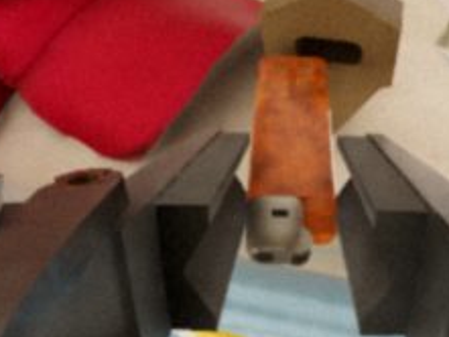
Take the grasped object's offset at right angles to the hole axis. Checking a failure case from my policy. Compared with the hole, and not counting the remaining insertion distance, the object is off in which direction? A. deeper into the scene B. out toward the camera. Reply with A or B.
A

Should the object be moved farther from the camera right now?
No

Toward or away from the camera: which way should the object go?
Toward the camera

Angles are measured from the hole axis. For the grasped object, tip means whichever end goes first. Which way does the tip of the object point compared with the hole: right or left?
Left

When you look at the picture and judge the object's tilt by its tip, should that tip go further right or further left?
The tip should go further right.

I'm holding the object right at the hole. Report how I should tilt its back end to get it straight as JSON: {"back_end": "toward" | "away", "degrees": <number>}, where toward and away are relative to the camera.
{"back_end": "away", "degrees": 11}

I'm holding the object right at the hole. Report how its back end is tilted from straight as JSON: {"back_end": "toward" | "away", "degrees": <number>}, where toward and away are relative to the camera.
{"back_end": "toward", "degrees": 11}

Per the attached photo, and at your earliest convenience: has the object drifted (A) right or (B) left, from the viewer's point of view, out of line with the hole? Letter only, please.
B

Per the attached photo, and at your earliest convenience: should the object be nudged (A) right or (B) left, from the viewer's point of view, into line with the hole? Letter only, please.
A

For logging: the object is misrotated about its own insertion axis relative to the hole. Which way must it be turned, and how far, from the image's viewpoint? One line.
counterclockwise 5 degrees

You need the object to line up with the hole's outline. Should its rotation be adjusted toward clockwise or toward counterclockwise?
It should be adjusted toward counterclockwise.

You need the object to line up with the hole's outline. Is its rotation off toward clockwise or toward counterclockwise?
It's off toward clockwise.
